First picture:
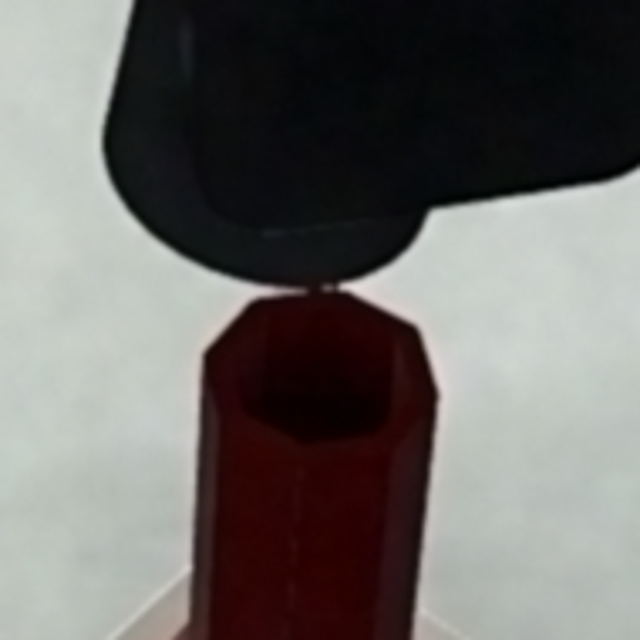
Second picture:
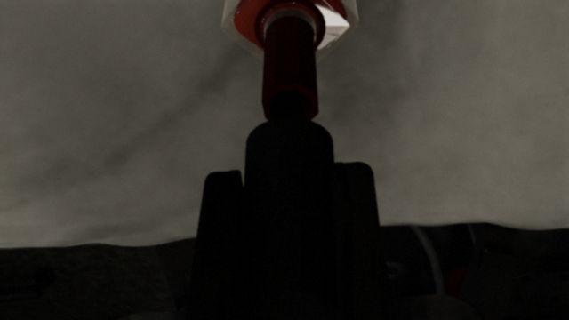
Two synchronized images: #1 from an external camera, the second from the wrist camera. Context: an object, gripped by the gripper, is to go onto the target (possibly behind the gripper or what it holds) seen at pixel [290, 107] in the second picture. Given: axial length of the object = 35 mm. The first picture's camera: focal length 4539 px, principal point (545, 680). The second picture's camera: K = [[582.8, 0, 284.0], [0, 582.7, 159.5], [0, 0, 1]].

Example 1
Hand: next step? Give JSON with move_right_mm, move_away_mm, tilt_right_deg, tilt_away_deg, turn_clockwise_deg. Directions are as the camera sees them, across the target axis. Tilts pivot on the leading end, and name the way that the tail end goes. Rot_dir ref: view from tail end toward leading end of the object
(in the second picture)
{"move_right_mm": 0.2, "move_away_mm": 3.6, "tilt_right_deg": 0, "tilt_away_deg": -9, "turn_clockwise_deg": 0}
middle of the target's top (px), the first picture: (320, 374)
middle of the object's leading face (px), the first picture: (267, 167)
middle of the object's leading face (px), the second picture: (289, 144)
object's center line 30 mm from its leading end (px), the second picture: (290, 288)
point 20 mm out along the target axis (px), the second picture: (290, 172)
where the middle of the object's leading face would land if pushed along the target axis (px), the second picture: (289, 93)
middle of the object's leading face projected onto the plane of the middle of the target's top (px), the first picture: (253, 380)
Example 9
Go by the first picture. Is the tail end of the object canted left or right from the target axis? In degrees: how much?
right, 9°
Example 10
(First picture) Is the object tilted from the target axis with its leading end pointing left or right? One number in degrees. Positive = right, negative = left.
-9
